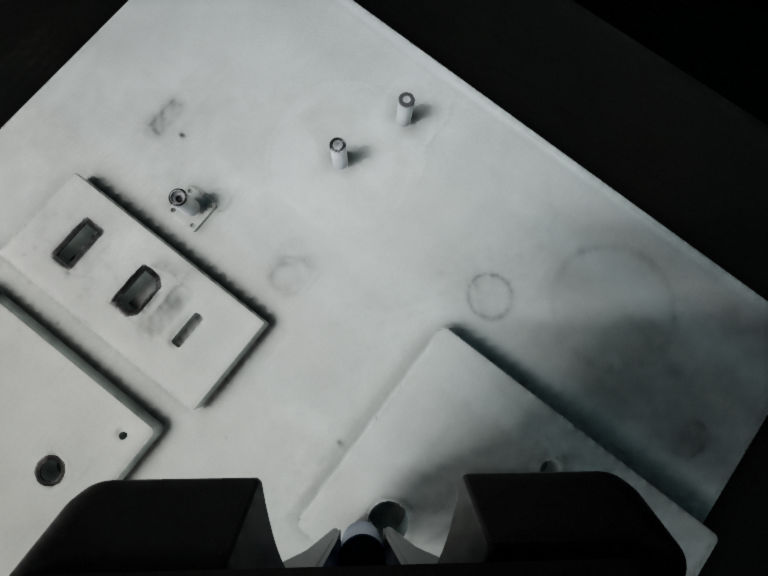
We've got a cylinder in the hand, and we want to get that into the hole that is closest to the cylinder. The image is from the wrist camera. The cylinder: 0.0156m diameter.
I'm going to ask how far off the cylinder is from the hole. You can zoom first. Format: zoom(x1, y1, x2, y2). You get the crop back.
zoom(290, 406, 460, 576)
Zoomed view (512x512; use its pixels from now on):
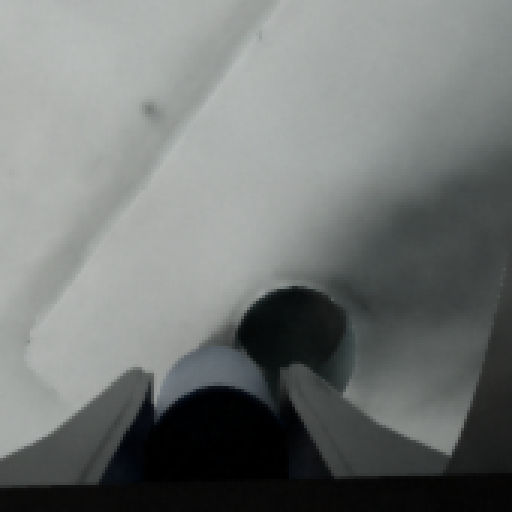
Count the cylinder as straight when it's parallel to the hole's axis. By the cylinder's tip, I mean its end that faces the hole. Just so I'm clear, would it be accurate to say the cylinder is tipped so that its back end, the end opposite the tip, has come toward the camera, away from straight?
Yes
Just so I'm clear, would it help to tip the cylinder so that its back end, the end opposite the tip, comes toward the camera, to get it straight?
No
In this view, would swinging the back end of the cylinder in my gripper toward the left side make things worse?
No
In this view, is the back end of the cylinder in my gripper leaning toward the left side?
No
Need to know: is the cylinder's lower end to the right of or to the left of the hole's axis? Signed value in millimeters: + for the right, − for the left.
-11.5
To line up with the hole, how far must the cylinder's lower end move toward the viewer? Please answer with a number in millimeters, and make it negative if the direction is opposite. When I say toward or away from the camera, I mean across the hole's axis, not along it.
4.3
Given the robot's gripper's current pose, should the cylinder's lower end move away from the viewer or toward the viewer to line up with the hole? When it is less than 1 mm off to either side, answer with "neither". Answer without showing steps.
toward
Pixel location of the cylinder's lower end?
(213, 411)
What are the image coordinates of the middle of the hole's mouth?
(295, 352)
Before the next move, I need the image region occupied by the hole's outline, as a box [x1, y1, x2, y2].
[233, 287, 356, 418]
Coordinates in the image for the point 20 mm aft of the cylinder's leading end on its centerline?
(214, 433)
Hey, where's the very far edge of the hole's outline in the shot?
(297, 418)
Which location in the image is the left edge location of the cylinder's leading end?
(155, 415)
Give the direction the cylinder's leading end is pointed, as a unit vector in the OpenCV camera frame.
[-0.06, 0.42, 0.91]
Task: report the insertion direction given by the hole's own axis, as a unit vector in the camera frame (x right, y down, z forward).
[-0.04, 0.14, 0.99]
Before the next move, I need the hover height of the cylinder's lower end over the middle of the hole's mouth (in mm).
6.3 mm
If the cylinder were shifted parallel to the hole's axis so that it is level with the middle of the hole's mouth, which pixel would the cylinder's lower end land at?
(214, 390)
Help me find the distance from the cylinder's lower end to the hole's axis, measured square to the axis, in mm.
12.3 mm
